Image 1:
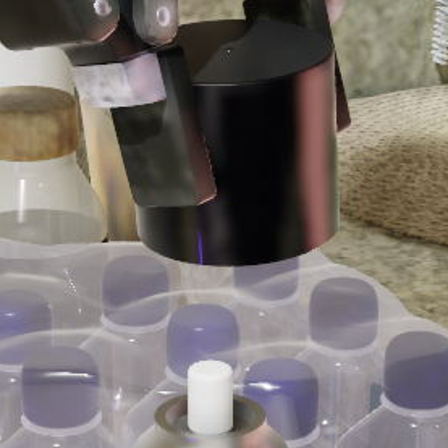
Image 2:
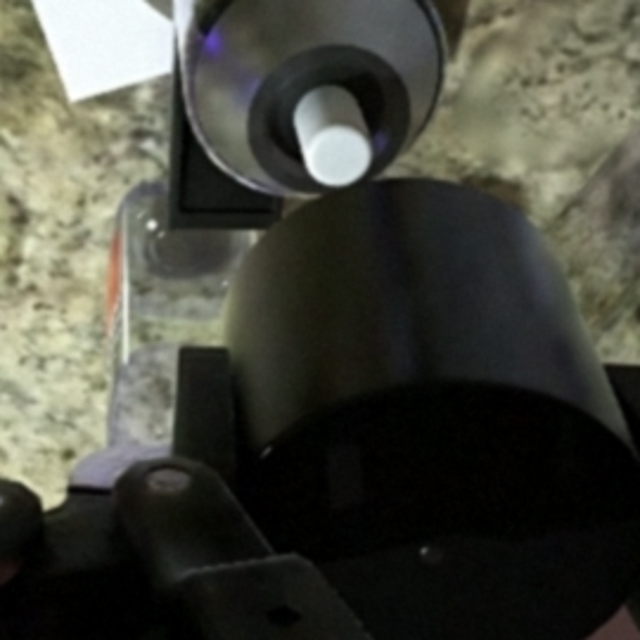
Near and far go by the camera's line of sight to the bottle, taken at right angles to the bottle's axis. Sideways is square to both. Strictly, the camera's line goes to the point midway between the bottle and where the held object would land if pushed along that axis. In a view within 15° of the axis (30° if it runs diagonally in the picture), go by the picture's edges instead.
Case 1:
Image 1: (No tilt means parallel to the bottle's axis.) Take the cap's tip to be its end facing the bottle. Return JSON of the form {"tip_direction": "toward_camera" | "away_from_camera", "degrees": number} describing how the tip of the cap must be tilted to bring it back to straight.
{"tip_direction": "toward_camera", "degrees": 4}
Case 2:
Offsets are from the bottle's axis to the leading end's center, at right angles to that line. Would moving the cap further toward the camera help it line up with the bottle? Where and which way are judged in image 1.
No
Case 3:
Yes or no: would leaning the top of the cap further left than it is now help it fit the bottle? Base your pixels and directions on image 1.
no
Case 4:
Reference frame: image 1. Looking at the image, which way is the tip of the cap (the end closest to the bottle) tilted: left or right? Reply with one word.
right
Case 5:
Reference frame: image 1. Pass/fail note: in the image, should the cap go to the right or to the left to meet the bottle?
To the left
